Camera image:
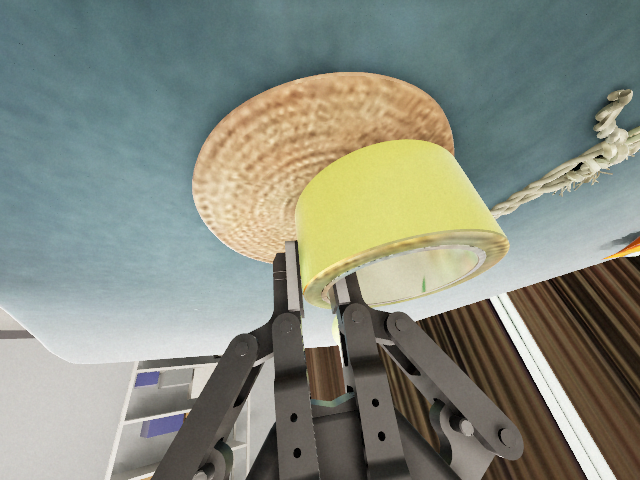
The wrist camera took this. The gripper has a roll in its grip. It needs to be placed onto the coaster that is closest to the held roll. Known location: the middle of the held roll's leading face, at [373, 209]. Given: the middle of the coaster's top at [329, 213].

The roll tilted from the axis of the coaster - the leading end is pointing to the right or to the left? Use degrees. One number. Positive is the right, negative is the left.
0

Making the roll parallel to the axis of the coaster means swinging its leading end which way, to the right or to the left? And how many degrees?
0 degrees

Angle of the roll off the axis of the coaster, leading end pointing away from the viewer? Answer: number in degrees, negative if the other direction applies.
-1

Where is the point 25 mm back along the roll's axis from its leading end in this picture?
[384, 243]

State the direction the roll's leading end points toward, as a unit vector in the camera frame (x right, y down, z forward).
[-0.14, -0.86, 0.50]

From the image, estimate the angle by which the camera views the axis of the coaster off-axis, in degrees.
53 degrees

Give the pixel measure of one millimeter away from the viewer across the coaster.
1.0

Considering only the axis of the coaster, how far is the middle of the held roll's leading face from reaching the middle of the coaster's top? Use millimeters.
2.8 mm

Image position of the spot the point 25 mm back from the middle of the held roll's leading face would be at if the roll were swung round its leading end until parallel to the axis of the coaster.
[384, 242]

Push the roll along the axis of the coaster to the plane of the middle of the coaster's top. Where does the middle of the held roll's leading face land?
[372, 206]
